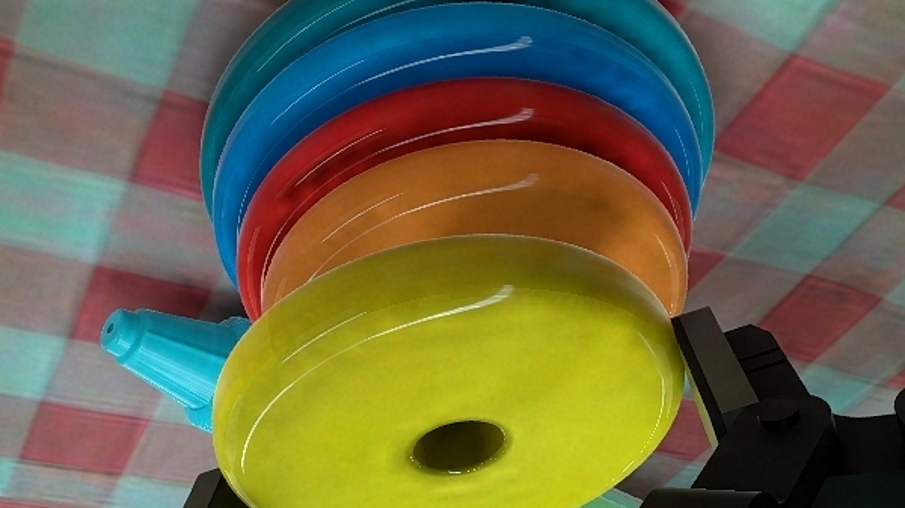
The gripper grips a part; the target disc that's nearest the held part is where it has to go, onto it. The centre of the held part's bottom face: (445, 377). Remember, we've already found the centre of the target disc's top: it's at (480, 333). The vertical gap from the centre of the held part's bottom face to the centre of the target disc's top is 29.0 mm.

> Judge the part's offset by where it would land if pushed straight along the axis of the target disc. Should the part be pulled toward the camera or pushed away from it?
pushed

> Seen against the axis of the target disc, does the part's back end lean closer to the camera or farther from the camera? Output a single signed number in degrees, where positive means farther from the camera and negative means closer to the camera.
1

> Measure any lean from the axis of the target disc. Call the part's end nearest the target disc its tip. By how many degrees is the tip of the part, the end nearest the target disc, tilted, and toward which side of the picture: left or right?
3° to the left

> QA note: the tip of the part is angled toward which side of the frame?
Left
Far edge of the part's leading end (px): (465, 482)
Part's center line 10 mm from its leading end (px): (455, 427)
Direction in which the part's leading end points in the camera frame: [-0.17, -0.75, 0.64]
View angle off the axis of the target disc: 53 degrees
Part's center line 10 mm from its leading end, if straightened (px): (452, 427)
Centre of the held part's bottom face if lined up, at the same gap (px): (502, 455)
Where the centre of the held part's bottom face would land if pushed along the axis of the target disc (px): (427, 250)
